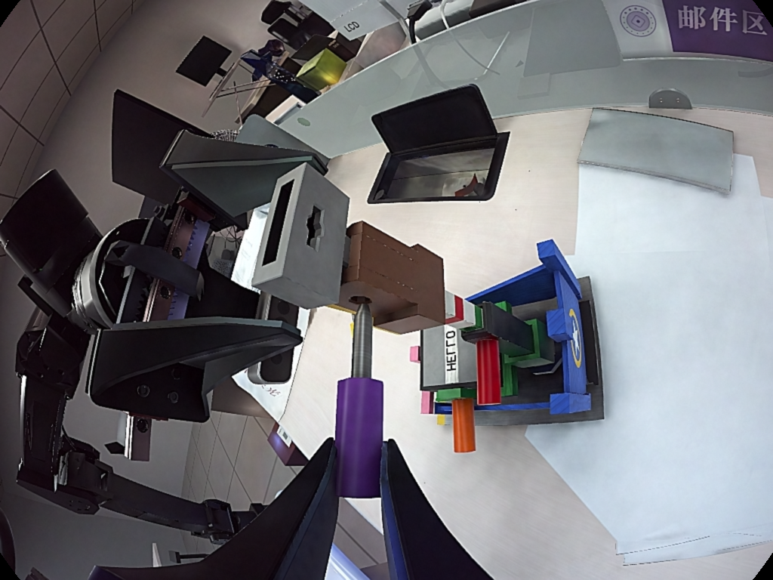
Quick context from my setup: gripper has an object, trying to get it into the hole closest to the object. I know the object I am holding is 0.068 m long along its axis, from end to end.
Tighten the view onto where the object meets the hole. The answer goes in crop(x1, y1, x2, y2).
crop(310, 270, 420, 380)
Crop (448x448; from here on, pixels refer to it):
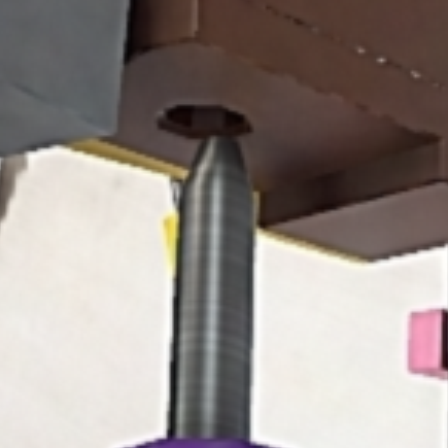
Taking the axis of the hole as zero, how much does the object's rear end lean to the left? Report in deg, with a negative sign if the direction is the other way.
-1
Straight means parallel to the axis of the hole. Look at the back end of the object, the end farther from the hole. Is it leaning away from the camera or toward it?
Toward it
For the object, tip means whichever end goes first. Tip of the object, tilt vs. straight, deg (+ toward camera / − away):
-9°
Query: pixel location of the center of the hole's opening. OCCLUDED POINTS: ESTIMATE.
[203, 122]
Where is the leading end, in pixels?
[219, 143]
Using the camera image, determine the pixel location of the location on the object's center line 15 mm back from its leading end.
[213, 295]
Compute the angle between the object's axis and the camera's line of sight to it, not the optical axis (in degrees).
61
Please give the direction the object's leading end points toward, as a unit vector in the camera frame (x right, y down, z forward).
[0.00, -0.85, 0.52]
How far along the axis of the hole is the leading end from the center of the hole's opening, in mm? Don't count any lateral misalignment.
3 mm
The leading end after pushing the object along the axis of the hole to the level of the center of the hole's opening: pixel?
[221, 117]
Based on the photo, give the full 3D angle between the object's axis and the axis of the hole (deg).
9
